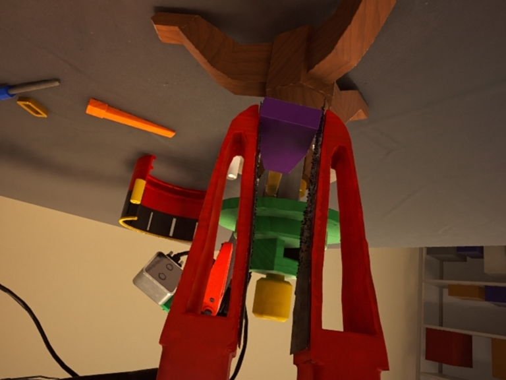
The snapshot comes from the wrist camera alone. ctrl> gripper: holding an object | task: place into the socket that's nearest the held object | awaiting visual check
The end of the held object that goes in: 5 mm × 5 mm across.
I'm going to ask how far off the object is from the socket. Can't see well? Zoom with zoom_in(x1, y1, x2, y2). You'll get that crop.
zoom_in(220, 130, 320, 230)
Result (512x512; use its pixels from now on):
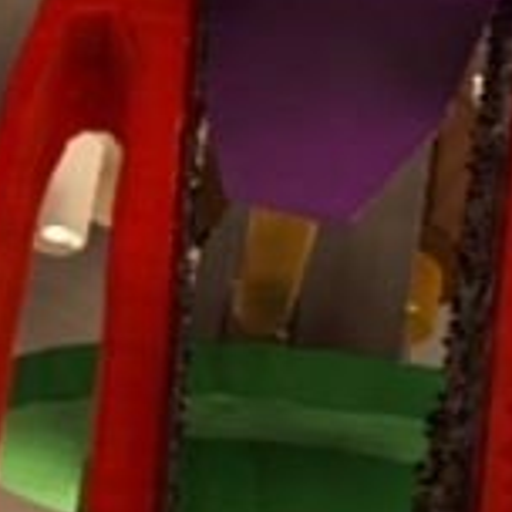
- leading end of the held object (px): (261, 309)
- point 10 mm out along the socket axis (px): (257, 283)
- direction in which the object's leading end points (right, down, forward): [-0.02, 0.28, 0.96]
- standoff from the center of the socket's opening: 3.6 mm
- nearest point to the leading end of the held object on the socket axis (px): (258, 306)
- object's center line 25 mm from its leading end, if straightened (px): (255, 208)
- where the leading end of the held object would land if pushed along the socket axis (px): (262, 321)
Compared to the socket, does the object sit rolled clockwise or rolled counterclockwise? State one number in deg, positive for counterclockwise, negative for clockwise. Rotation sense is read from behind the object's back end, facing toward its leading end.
-5.0
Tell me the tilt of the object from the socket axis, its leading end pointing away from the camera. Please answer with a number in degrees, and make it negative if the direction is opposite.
2.2
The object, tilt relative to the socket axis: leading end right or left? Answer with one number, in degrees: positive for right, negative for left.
-4.9
